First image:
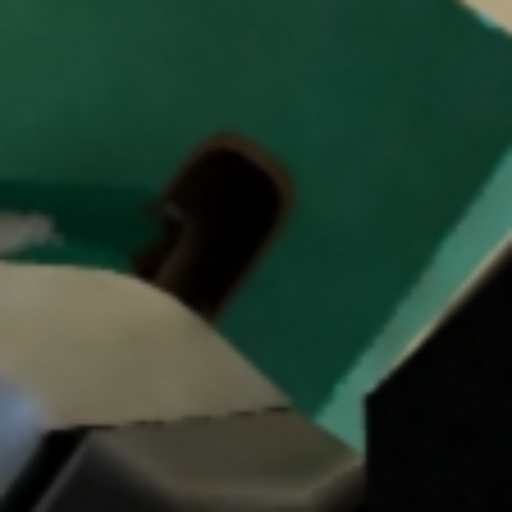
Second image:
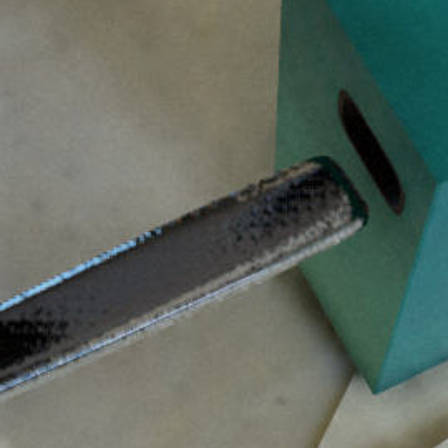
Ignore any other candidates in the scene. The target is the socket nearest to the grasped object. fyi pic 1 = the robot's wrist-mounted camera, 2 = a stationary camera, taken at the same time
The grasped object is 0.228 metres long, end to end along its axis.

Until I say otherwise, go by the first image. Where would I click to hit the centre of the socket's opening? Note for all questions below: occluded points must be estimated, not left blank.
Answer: x=193, y=249
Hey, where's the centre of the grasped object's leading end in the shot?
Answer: x=136, y=265
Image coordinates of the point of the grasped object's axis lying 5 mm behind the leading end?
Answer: x=114, y=265
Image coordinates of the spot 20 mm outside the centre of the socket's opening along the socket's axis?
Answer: x=113, y=231
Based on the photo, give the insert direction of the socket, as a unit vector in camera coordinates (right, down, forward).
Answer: [0.41, 0.25, 0.88]
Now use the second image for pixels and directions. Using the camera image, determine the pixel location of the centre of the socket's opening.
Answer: x=370, y=152
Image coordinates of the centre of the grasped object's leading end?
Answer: x=353, y=186
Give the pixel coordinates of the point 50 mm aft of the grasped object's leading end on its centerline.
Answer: x=59, y=325
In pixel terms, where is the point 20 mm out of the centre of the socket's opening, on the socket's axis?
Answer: x=258, y=196
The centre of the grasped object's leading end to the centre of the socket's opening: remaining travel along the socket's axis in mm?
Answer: 5 mm
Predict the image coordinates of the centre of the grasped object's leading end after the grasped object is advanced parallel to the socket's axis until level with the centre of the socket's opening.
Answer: x=379, y=176
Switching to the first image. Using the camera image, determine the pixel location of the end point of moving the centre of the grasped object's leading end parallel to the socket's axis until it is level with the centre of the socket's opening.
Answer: x=155, y=268
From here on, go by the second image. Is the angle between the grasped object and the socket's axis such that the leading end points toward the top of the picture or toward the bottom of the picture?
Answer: Up
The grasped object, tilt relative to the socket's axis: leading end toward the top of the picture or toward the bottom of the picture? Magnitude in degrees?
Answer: Up, 3 degrees
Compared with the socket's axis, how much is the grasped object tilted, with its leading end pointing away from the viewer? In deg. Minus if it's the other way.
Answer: 3
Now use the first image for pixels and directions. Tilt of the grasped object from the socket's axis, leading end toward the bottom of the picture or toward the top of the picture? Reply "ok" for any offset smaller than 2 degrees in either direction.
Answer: Up
